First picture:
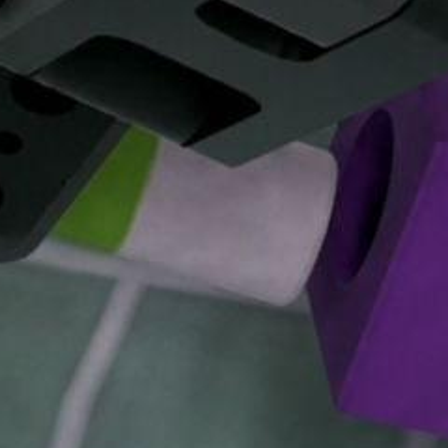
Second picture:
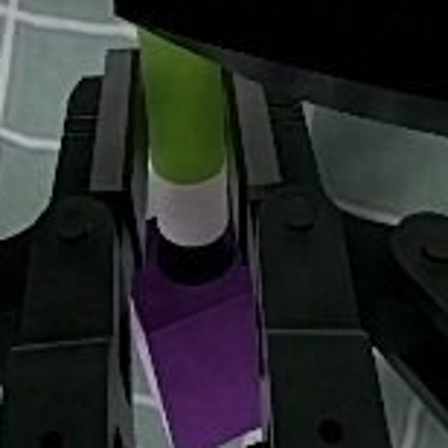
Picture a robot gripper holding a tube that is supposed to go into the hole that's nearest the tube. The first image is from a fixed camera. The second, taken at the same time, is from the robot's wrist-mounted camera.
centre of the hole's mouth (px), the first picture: (361, 197)
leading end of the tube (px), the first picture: (311, 230)
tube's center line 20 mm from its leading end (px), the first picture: (124, 171)
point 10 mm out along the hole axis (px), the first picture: (267, 173)
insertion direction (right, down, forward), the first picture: [0.93, 0.23, 0.28]
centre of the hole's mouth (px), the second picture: (195, 251)
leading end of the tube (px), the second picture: (193, 221)
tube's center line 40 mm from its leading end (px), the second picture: (182, 78)
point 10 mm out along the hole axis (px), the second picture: (189, 219)
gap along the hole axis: 3.0 mm
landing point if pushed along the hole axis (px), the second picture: (194, 230)
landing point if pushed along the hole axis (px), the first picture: (339, 237)
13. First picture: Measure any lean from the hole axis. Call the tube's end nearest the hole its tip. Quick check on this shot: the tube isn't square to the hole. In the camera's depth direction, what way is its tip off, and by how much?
Toward the camera, 3.0°
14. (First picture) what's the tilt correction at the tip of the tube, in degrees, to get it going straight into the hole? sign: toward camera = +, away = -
-3.0°
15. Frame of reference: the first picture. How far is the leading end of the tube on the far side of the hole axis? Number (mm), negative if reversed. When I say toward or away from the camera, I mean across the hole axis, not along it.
4.5
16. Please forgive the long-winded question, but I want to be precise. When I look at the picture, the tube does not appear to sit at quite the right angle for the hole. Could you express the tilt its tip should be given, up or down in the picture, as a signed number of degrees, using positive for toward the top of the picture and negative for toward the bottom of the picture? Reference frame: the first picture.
+3.8°
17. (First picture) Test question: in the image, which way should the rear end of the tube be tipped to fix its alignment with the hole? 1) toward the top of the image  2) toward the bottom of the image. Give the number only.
2
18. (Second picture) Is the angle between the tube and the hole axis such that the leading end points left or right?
left
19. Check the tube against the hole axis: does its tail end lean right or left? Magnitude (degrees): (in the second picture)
right, 4.7°
